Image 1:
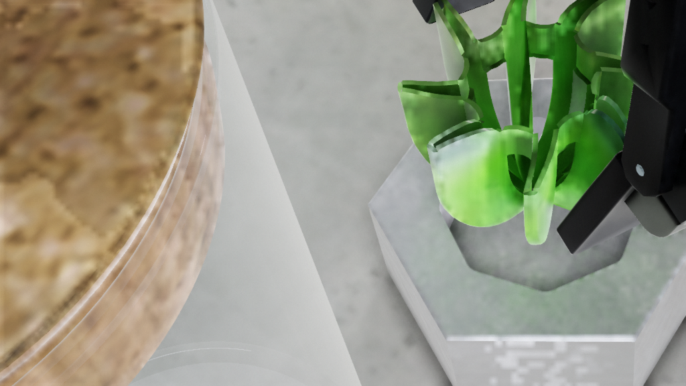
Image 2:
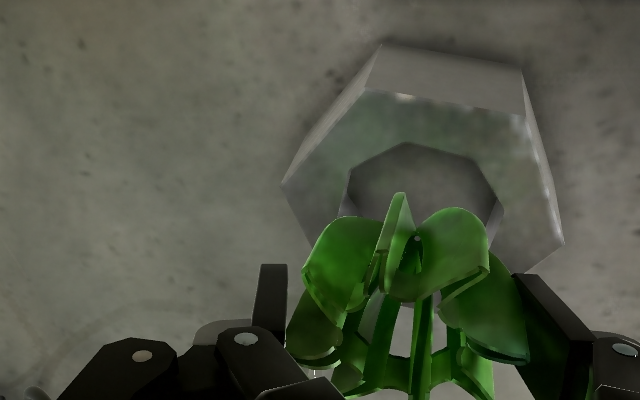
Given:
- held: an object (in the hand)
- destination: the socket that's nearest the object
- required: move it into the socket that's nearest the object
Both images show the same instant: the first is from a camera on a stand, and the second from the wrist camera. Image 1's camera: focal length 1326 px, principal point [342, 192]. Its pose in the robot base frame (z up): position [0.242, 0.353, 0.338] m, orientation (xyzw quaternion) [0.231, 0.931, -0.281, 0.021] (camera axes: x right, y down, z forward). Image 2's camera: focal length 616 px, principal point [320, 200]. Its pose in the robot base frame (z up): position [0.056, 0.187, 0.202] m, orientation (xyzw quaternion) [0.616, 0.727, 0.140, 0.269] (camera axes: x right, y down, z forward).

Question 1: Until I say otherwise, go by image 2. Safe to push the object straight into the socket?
Not yet. Swing the object's back end 2° further from the camera, pivoting on its leading end. Move the object 0.1 cm to the left and 0.2 cm nearer to the camera. Then slide it straight in.

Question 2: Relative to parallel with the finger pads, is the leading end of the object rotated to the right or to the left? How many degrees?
right, 14°

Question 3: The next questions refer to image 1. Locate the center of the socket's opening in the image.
[540, 200]

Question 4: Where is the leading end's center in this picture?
[533, 191]

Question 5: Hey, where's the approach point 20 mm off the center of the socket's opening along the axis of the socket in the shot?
[537, 159]

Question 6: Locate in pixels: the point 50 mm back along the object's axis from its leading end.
[528, 68]

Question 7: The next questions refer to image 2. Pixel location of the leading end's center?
[417, 238]

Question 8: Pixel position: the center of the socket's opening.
[417, 215]

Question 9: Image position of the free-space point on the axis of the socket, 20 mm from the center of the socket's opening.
[411, 254]

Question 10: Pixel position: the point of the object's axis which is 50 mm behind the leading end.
[397, 354]

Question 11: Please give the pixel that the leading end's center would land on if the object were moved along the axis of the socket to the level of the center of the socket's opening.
[419, 222]

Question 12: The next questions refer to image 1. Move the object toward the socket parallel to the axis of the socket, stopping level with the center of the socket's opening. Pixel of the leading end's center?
[534, 208]

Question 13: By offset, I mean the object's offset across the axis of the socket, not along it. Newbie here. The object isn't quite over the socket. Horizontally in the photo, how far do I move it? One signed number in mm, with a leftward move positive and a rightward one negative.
-2 mm

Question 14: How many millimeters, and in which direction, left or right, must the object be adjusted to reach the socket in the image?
2 mm, right

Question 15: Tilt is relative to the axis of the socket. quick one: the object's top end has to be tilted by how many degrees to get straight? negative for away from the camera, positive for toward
+2°

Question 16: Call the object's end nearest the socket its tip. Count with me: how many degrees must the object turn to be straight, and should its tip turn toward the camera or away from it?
2 degrees, away from the camera.
